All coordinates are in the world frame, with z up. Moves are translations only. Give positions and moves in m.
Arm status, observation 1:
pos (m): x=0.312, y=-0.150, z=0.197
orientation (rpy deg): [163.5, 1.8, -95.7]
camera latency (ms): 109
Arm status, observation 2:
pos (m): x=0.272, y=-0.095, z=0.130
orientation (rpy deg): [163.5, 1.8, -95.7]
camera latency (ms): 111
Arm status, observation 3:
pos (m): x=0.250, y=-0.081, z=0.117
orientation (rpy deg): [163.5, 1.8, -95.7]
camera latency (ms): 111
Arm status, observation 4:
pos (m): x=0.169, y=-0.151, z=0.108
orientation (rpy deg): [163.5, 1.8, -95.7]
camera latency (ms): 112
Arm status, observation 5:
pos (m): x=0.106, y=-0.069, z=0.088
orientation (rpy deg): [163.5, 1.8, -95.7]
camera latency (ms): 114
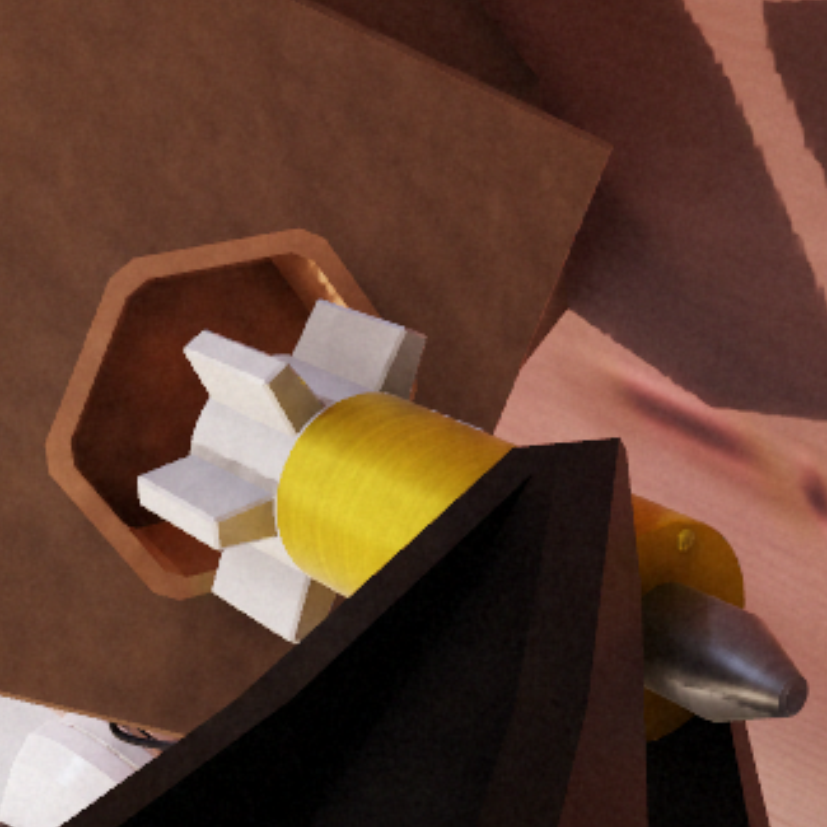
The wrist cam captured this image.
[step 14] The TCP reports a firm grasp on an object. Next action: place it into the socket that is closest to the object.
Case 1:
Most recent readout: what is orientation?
[163.5, 1.8, -95.7]
